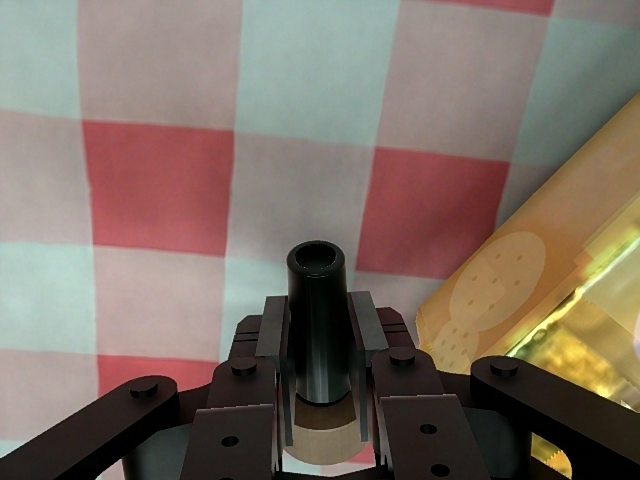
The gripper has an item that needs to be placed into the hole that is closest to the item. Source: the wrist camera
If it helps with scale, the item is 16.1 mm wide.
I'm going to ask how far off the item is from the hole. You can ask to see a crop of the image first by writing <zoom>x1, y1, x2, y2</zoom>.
<zoom>160, 200, 440, 480</zoom>
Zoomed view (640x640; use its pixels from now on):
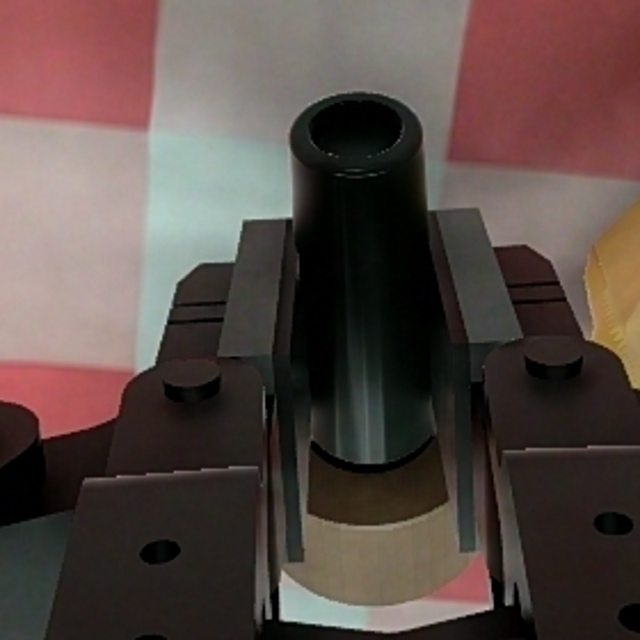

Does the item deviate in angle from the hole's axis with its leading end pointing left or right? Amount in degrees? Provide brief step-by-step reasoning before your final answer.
Leading end at [371, 412]
30 mm back along its center line: [361, 227]
If it were straight, that would be at [360, 242]
The difference has a component of 1.4 px right
At about 9.28 px/mm, that's 1.4 / 9.28 = 0.2 mm
Its back end leans asin(0.2 / 30) = 0° that way
Answer: 0 degrees

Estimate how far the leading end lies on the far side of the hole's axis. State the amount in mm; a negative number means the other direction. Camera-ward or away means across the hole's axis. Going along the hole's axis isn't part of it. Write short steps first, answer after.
Leading end at [371, 412], hole at [369, 412]
Gap along the axis ≈ 6.4 mm
Pushed straight in, it lands at [373, 443]
Its miss has a component of 30.9 px towards the camera
Scale that way ≈ 6.67 px/mm
Offset = 30.9 / 6.67 = 4.6 mm
Answer: -4.6

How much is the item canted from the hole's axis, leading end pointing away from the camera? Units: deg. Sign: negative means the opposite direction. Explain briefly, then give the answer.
If it were straight, the item would be seen about 36° from end-on
It's seen about 41° from end-on
Its back end leans 41 - 36 = 5° away from the camera, so its leading end points towards the camera
Answer: -5
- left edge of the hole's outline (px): [299, 417]
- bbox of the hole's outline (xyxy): [299, 356, 440, 473]
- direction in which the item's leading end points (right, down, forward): [0.04, 0.81, 0.59]
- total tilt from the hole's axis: 4 degrees
